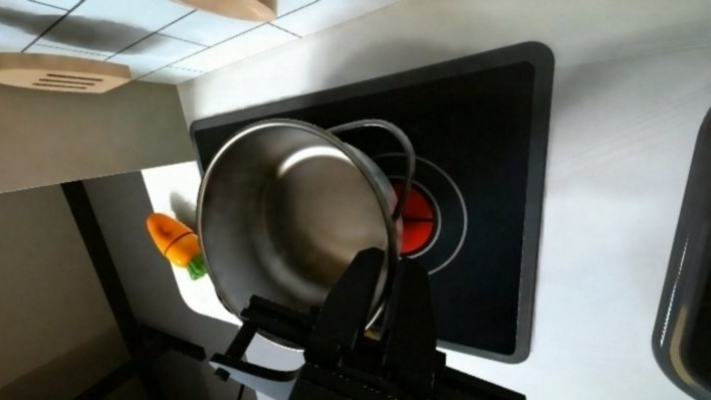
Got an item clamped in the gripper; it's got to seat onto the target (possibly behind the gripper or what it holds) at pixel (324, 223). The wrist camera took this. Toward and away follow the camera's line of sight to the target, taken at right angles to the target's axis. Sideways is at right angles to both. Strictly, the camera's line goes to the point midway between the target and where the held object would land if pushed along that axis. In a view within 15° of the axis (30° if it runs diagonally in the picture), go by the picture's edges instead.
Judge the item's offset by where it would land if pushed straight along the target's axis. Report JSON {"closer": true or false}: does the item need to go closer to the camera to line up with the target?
{"closer": false}

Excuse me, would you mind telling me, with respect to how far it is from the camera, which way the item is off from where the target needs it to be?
Too near the camera

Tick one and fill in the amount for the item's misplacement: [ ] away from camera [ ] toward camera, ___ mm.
Toward camera, 19.8 mm

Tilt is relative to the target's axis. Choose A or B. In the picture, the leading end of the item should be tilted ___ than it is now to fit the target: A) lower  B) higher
B

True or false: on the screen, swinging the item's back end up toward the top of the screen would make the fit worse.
True

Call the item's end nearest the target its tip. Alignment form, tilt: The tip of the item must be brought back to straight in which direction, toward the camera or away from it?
The tip must be brought back 6° toward the camera.
